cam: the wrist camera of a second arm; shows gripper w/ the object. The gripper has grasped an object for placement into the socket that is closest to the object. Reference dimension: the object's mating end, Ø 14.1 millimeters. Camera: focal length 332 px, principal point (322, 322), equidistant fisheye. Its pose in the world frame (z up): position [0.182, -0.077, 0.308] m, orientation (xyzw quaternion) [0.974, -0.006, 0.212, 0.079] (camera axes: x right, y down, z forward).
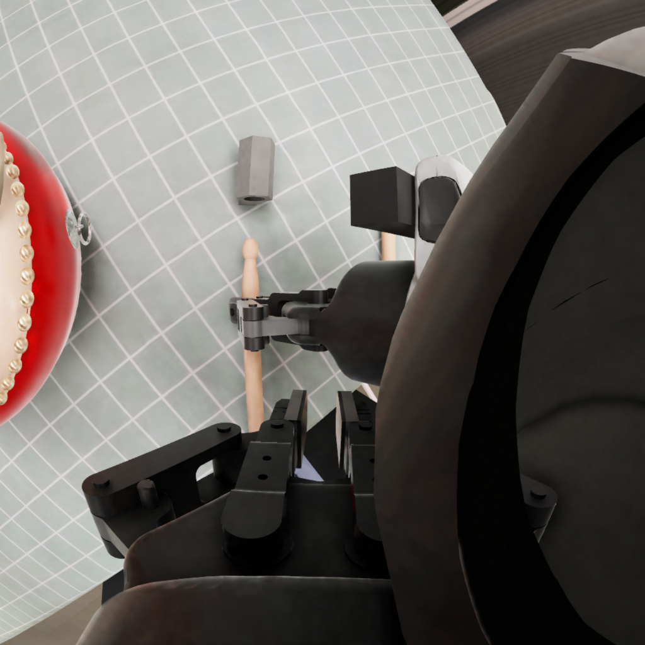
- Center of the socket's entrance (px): (254, 199)
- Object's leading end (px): (250, 237)
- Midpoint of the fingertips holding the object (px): (247, 309)
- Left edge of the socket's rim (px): (243, 198)
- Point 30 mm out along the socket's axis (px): (253, 233)
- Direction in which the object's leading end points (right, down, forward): [0.01, -0.99, -0.17]
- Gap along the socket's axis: 33.8 mm
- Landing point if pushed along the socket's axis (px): (251, 199)
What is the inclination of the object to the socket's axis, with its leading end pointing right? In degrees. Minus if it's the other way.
-1
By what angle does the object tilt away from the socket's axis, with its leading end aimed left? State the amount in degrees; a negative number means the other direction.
1
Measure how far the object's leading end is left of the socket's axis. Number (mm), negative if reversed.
2.4
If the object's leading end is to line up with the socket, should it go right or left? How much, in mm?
Right, 2.4 mm
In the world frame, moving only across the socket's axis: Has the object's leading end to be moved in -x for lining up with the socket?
No
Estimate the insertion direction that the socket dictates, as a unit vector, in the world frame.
[0.00, 1.00, 0.00]
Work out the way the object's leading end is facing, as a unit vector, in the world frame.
[-0.02, 1.00, 0.00]
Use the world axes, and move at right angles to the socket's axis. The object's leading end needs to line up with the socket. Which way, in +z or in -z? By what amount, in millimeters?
Can't tell exactly from this view: somewhere between 5.0 mm -z and 7.0 mm +z. I'd look again from closer, or from another side.
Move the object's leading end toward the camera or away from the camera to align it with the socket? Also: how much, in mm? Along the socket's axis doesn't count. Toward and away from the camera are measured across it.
Can't tell exactly from this view: probably between 6.0 mm toward and 12.0 mm away. I'd look again from closer, or from another side.
